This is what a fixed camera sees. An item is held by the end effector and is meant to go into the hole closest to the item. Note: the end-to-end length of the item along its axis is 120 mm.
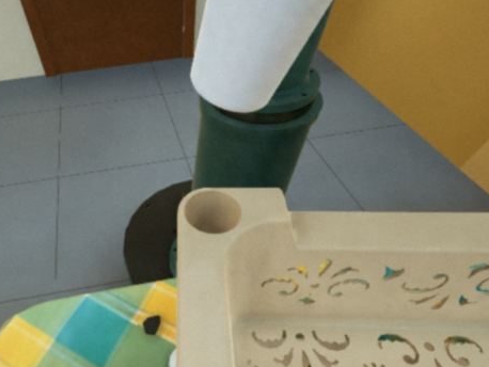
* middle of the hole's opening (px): (212, 211)
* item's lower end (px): (229, 85)
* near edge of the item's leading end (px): (225, 110)
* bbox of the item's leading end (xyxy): [189, 60, 268, 114]
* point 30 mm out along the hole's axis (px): (228, 110)
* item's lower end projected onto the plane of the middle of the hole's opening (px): (210, 215)
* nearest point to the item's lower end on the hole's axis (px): (233, 81)
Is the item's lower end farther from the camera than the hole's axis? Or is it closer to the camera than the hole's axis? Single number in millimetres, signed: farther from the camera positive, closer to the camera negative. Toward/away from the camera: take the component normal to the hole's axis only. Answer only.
-1.6
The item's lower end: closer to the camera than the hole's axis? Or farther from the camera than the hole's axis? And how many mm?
closer, 1.6 mm
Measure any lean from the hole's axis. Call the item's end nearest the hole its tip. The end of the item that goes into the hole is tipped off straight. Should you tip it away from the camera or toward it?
toward
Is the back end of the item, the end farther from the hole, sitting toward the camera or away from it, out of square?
Toward the camera
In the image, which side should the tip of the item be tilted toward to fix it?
Right
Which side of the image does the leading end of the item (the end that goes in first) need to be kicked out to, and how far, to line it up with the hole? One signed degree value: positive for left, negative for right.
-14°
